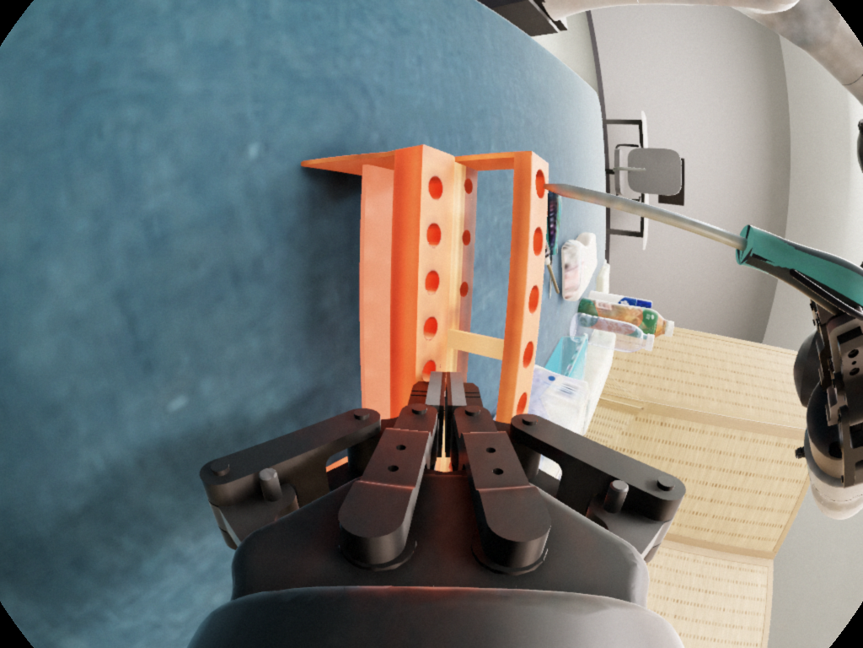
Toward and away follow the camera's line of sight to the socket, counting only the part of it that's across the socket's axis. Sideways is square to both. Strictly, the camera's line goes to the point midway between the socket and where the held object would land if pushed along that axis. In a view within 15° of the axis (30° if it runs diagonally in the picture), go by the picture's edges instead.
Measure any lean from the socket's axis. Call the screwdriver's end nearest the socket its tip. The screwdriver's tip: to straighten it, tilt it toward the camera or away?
Away, by 11°.
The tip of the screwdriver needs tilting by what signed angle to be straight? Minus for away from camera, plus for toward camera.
-11°
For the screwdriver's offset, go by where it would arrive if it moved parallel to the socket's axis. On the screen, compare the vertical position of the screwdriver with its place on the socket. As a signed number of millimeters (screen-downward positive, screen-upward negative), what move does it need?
-1 mm
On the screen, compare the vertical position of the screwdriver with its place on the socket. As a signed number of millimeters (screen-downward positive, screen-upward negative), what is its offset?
+1 mm
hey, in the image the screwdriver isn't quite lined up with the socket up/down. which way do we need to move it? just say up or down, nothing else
up
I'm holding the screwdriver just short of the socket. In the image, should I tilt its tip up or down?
Down
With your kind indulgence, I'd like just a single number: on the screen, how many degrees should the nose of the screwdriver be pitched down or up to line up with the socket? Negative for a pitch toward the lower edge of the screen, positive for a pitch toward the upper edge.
-11°
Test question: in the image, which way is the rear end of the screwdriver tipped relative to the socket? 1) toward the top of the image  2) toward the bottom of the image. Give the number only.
2
